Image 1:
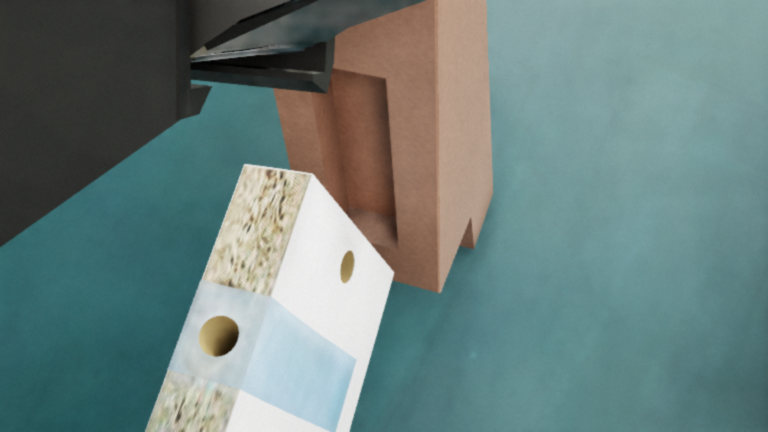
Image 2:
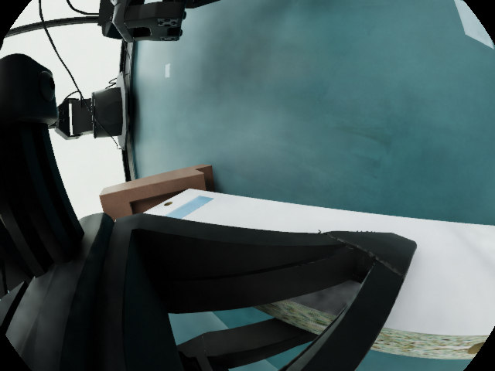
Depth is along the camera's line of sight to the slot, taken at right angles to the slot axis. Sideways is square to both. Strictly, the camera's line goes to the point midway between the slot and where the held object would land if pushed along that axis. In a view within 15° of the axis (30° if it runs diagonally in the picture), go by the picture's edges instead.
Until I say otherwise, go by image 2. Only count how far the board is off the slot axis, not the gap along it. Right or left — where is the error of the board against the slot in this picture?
Right

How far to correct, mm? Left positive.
0.9 mm

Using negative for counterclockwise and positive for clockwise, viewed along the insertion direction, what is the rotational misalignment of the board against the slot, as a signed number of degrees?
-8°

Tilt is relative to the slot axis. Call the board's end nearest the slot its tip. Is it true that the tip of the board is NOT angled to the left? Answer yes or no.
no

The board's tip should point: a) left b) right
b
